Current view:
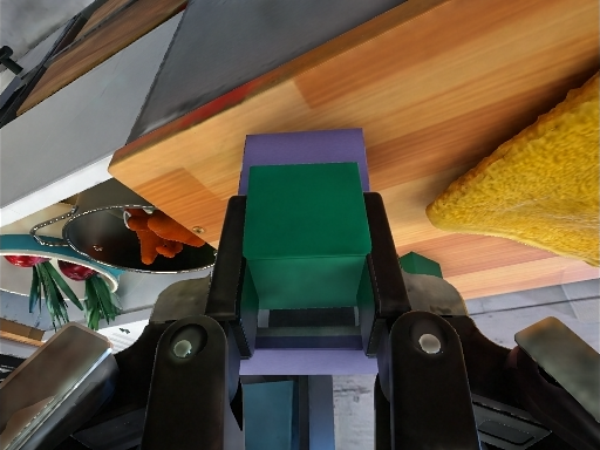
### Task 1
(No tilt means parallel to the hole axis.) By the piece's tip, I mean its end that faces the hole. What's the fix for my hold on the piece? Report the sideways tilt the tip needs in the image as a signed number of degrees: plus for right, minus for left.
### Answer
3°

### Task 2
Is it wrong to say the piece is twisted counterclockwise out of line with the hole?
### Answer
No

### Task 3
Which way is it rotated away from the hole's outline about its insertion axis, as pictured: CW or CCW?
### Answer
CCW

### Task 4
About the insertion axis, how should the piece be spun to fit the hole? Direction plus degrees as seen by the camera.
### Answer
CW 2°

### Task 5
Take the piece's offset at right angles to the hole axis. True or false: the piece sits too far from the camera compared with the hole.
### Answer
True

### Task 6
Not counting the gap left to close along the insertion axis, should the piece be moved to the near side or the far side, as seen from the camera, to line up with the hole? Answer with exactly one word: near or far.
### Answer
near

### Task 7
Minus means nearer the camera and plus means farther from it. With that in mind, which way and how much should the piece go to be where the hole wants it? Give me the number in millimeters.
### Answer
-3.2 mm
